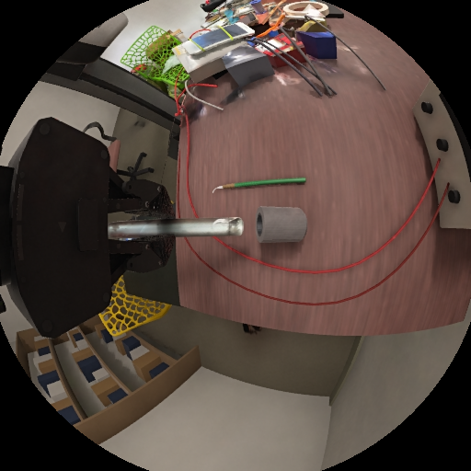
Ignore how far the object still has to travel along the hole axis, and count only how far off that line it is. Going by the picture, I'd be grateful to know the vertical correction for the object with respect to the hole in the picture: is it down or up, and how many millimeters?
Up, 2.1 mm
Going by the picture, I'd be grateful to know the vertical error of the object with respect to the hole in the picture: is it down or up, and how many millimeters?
Down, 2.1 mm
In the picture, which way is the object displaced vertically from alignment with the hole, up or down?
Down
